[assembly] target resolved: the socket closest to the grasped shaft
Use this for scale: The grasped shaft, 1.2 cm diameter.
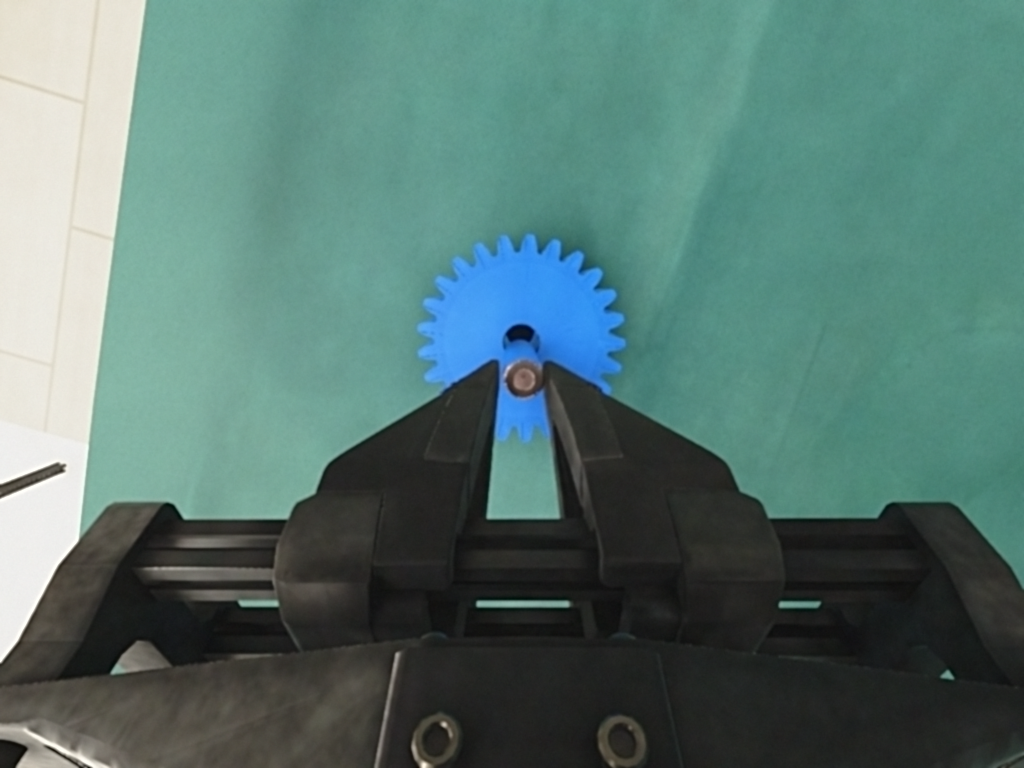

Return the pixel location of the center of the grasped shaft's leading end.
[519, 355]
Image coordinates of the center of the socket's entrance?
[521, 342]
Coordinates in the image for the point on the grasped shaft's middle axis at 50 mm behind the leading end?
[523, 379]
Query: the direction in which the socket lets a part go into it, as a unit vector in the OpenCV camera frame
[0.00, -0.19, 0.98]
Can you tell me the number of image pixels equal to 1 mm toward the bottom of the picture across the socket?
2.6
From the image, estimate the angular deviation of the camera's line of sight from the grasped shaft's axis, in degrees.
8 deg
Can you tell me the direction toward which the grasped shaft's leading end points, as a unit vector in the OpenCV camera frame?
[-0.01, -0.20, 0.98]
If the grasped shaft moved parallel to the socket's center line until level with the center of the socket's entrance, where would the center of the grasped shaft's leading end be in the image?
[519, 354]
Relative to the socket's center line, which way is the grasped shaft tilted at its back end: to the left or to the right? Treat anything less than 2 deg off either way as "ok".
ok
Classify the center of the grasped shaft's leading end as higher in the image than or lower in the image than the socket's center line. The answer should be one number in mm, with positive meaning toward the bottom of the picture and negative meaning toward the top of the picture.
4.7
